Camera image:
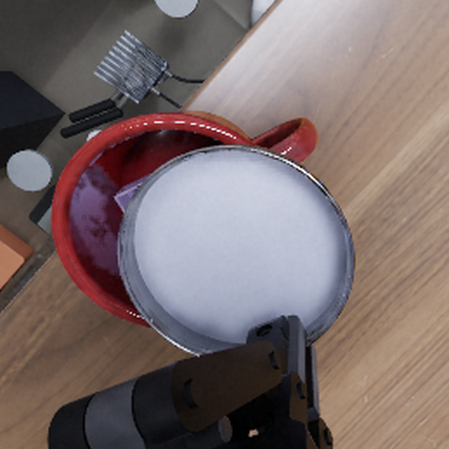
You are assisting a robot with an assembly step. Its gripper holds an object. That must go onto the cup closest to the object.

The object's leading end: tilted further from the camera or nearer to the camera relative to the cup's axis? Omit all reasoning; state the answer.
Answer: nearer
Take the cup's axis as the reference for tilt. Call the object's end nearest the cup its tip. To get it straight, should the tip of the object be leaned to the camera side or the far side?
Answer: Lean it 2.5° to the far side.
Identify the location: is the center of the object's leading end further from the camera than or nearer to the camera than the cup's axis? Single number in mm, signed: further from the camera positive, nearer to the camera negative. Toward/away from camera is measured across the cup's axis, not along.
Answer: 0.8
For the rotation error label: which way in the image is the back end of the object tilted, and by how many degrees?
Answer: Left, 9.9°
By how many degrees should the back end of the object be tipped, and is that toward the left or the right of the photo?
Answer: 9.9°, toward the right.
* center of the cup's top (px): (175,231)
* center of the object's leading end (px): (241,250)
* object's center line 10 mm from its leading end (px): (236,261)
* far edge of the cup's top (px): (160,331)
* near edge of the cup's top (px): (192,114)
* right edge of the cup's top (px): (289,248)
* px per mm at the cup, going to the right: 2.6
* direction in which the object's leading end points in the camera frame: [0.04, -0.30, 0.95]
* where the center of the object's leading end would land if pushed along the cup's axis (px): (241,242)
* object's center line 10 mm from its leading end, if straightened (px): (241,260)
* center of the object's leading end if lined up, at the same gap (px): (172,238)
